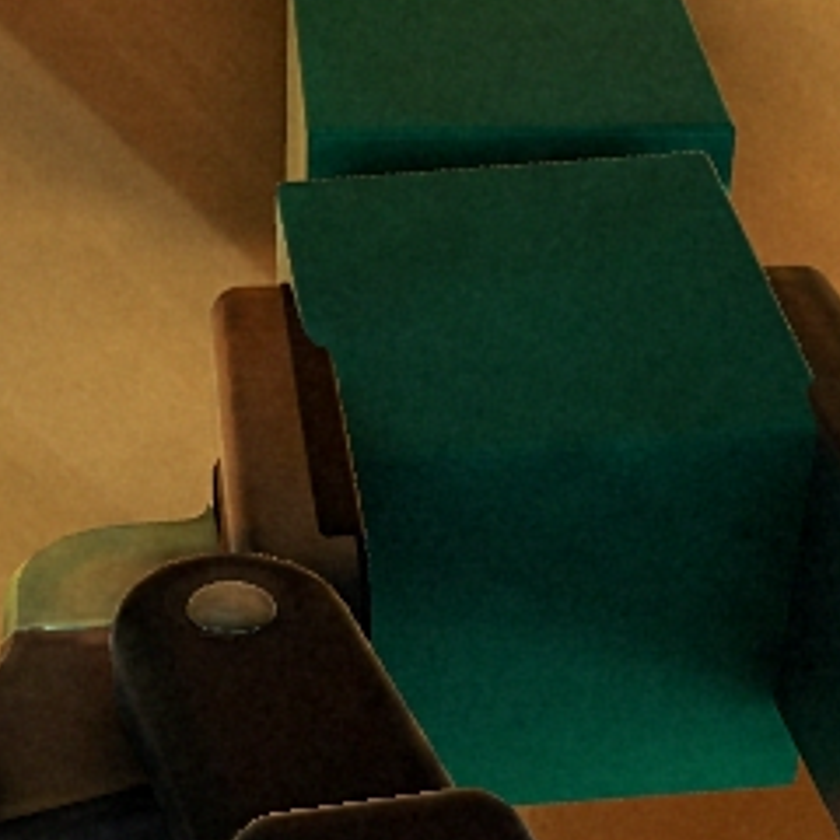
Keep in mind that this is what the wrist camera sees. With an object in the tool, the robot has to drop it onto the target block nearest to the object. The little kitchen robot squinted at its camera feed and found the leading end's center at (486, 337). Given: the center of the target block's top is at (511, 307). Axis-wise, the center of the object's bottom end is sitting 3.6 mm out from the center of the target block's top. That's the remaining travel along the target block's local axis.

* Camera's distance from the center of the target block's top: 18.6 cm
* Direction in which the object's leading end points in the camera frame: [-0.04, -0.49, 0.87]
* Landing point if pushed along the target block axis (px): (480, 308)
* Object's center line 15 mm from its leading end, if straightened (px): (513, 470)

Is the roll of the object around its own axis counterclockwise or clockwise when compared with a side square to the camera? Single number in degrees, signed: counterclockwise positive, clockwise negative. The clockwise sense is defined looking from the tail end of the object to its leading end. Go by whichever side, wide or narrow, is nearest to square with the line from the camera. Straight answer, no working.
-15

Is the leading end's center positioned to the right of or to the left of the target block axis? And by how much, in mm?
2.1 mm left

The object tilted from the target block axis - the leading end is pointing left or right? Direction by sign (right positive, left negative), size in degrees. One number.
-3

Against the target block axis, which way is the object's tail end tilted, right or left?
Right

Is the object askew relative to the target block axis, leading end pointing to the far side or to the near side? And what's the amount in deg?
3° to the near side

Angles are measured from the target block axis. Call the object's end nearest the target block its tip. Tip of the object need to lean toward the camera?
No

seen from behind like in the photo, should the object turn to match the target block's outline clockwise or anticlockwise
clockwise

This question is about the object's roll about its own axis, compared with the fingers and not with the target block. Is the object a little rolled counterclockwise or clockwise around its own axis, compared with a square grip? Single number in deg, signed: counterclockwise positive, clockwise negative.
2
